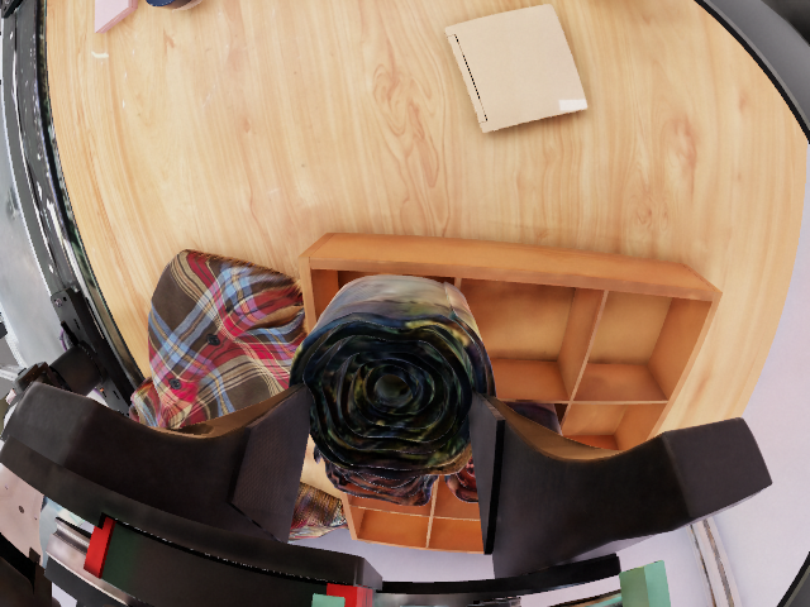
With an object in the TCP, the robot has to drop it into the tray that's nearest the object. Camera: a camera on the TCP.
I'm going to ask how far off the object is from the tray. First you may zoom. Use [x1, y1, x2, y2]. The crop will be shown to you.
[260, 160, 620, 520]
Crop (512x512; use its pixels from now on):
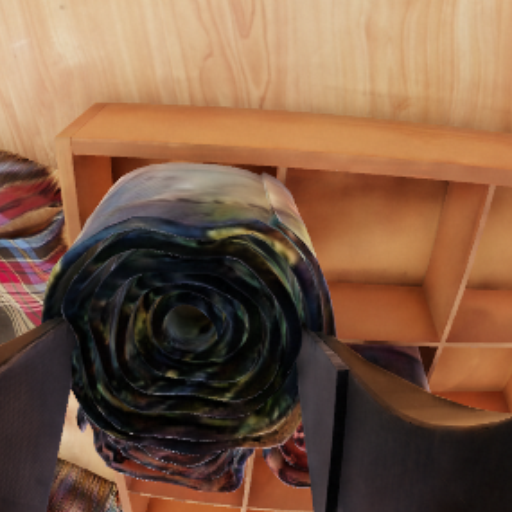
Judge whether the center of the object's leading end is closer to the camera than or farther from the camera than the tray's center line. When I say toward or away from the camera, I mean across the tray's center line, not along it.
closer
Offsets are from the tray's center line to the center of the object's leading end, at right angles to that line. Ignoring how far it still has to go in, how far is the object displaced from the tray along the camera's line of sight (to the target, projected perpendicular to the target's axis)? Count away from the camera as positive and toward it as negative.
-5.8 mm
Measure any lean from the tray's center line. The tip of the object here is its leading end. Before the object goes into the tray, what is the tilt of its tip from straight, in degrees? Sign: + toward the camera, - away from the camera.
-10°
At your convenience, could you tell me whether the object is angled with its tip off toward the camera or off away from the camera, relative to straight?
Away
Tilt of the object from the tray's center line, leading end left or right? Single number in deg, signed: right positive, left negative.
-3
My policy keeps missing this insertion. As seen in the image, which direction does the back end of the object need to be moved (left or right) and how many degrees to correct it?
Left, 3 degrees
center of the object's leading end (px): (199, 261)
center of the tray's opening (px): (174, 250)
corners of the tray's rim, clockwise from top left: (71, 152), (280, 165), (264, 333), (93, 314)
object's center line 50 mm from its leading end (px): (190, 334)
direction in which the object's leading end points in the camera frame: [0.04, -0.33, 0.94]
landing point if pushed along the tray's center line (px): (203, 247)
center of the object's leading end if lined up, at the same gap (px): (169, 264)
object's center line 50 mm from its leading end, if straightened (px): (174, 351)
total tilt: 10 degrees
